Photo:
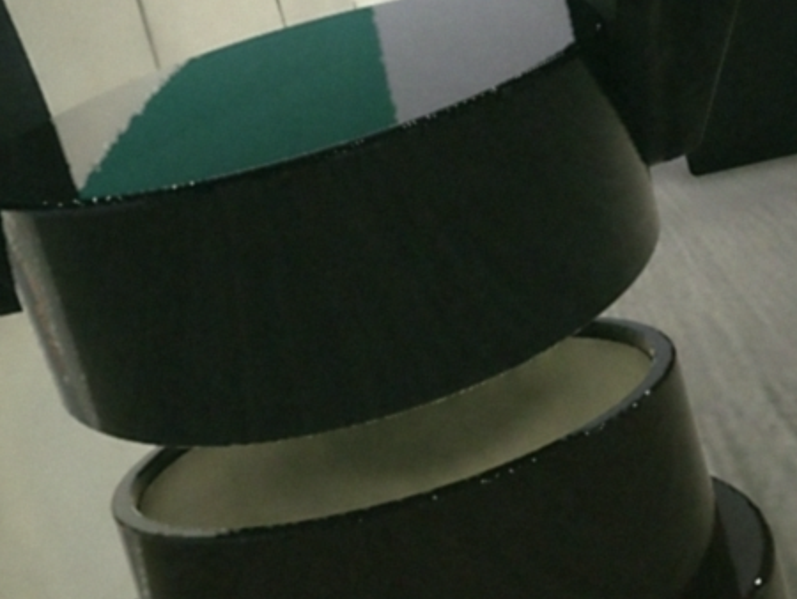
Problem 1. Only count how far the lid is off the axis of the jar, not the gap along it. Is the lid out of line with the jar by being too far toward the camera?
No
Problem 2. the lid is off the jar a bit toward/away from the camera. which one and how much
away, 5.4 mm
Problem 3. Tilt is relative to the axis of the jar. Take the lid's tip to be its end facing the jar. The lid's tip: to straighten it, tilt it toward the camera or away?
Toward, by 13°.
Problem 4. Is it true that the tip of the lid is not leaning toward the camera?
Yes
